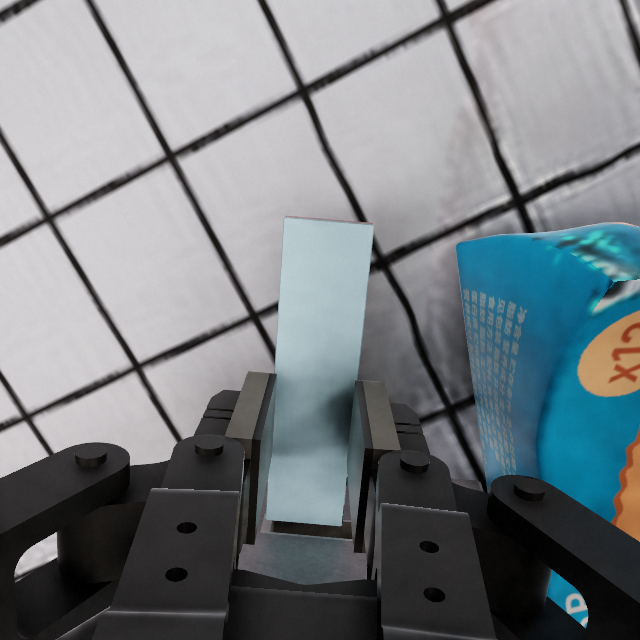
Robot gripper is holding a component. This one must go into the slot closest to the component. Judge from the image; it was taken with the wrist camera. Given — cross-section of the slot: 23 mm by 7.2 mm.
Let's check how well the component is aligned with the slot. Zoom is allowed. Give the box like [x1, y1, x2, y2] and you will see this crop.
[130, 240, 470, 580]
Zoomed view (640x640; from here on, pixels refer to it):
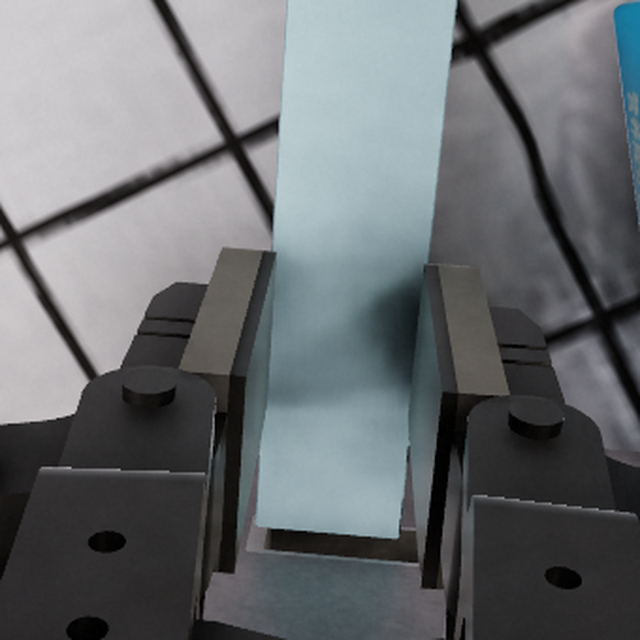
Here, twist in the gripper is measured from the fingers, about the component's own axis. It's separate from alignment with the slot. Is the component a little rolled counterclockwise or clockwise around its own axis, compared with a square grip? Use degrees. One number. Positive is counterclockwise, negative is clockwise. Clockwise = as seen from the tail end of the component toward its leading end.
-1
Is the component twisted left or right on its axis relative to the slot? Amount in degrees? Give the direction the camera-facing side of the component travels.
right, 1°
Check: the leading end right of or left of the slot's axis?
left
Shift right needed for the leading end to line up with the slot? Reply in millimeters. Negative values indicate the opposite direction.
3
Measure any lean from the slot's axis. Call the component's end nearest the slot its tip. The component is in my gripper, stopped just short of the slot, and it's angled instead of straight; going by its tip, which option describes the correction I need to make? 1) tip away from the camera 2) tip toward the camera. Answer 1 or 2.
2
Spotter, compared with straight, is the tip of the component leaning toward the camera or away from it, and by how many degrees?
Away from the camera, 3°
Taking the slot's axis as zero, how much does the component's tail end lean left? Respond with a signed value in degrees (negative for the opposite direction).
-1
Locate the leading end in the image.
x=327, y=525
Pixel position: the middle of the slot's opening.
x=352, y=541
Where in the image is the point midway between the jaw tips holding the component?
x=342, y=352
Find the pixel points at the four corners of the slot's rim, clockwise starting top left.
x=269, y=518, x=437, y=532, x=438, y=565, x=263, y=549
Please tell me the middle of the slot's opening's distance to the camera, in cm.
17.8 cm
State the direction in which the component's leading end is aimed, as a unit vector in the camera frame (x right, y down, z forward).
[-0.08, 0.93, 0.35]
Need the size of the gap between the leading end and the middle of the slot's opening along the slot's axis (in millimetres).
2 mm
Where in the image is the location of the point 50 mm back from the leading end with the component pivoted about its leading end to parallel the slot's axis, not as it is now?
x=351, y=170
